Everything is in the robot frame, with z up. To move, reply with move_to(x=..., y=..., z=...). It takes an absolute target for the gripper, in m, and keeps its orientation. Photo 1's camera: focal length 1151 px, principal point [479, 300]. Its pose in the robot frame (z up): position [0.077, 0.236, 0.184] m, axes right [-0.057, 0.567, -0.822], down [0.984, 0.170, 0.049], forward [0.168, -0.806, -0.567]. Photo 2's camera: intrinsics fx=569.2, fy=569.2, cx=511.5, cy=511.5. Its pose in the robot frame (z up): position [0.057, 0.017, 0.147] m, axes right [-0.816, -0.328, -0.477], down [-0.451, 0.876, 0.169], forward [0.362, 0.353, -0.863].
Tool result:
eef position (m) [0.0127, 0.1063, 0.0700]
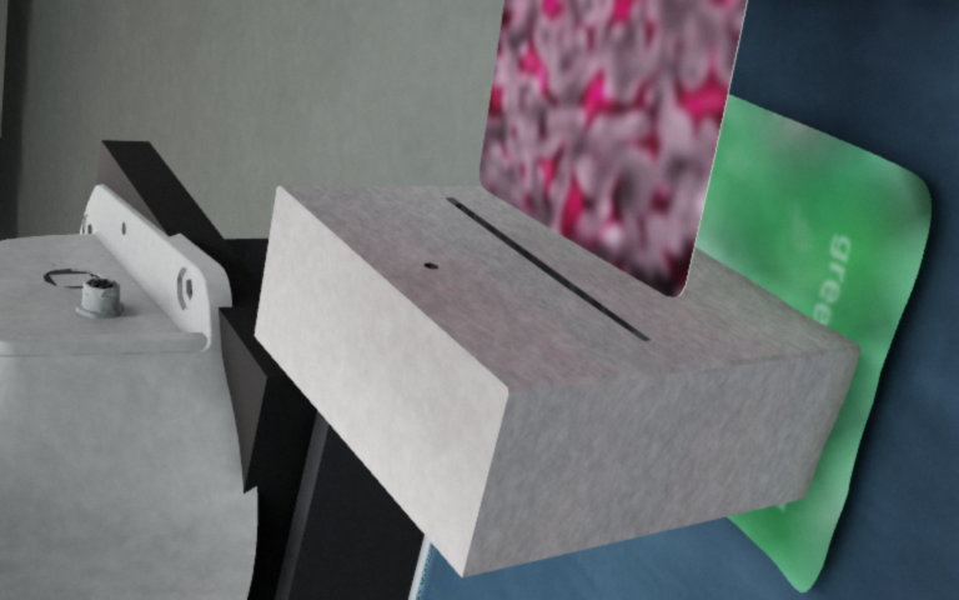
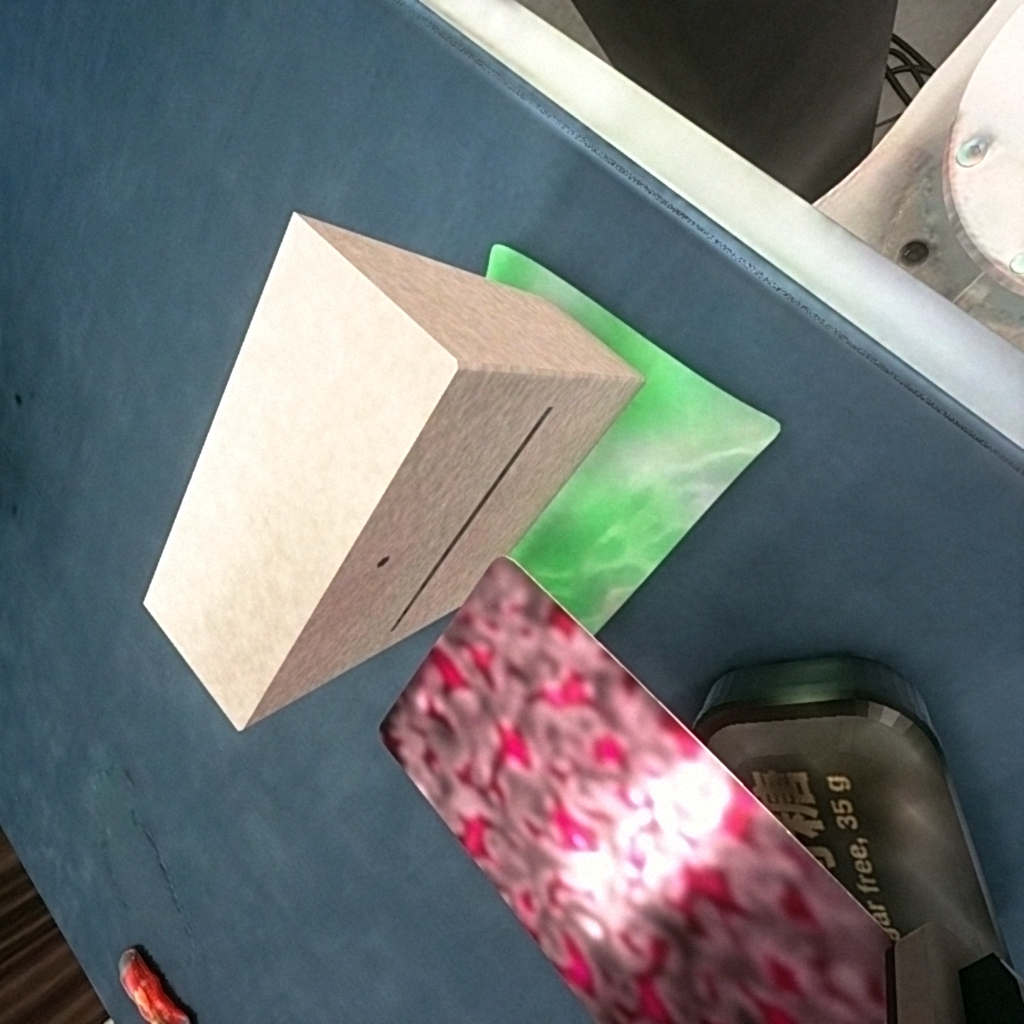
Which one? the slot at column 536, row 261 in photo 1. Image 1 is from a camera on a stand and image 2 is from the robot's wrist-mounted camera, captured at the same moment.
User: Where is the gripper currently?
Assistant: [0.0127, 0.1063, 0.0700]
